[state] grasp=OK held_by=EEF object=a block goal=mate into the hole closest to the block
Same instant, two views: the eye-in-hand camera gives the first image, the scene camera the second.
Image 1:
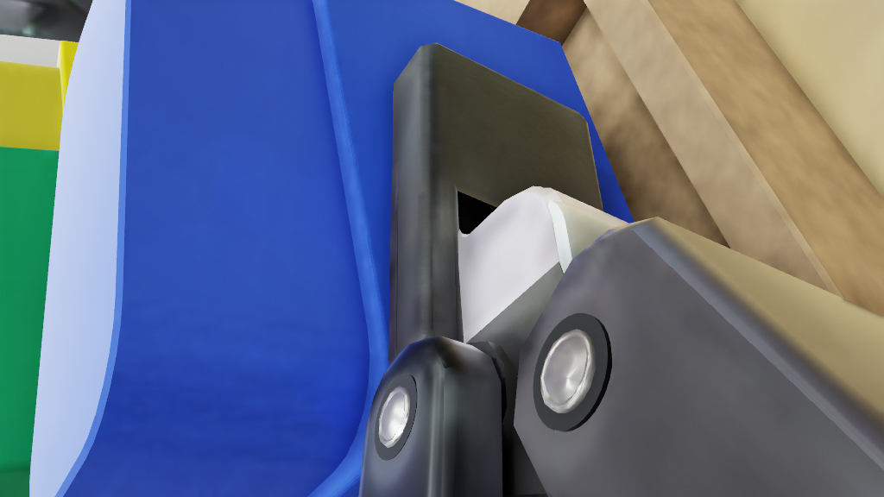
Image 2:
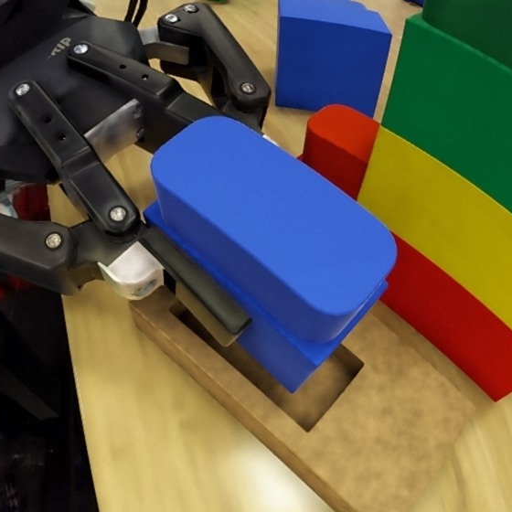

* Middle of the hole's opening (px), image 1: [581, 200]
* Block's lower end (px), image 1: [552, 285]
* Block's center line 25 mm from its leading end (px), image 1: [385, 251]
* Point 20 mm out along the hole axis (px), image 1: [454, 192]
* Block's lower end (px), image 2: [255, 298]
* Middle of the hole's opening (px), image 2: [266, 335]
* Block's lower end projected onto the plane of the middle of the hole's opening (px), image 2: [253, 308]
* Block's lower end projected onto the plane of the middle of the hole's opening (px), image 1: [590, 286]
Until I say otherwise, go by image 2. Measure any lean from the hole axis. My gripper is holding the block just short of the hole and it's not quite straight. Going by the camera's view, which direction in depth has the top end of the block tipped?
Toward the camera
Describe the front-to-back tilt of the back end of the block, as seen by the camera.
Leaning toward the camera
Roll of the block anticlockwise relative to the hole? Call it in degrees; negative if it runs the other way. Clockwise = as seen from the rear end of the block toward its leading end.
-1
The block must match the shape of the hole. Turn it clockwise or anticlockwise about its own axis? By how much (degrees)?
1 degree anticlockwise
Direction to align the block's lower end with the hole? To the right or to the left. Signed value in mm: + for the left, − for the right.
-6.5
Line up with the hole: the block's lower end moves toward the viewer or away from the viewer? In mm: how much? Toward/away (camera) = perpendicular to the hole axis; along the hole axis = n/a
9.8 mm toward
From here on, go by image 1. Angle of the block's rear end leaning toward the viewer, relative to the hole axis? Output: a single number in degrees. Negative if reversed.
3
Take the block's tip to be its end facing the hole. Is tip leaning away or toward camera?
away
